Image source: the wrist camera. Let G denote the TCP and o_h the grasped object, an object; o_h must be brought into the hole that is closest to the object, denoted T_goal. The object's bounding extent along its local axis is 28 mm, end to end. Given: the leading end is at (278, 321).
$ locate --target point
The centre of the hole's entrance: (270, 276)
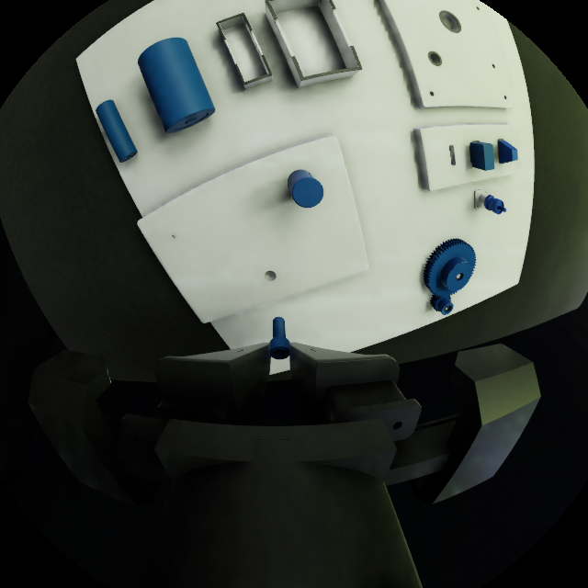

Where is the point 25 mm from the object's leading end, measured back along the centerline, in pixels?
(279, 349)
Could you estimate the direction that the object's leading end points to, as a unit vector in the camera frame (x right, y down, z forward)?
[-0.07, -0.59, 0.81]
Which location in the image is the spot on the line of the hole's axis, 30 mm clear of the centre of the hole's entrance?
(270, 299)
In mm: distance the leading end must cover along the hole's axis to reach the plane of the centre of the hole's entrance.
34.7 mm
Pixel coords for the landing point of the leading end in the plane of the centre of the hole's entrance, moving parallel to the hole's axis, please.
(277, 291)
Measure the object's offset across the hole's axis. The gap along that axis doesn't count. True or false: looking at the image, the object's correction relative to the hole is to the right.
False
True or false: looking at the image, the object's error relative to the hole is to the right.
True
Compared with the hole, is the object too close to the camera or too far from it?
Too far
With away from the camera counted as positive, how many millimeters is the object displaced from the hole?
14.6 mm
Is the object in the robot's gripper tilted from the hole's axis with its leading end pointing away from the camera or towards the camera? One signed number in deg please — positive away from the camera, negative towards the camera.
-1
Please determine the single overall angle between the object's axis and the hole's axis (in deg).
1 degree
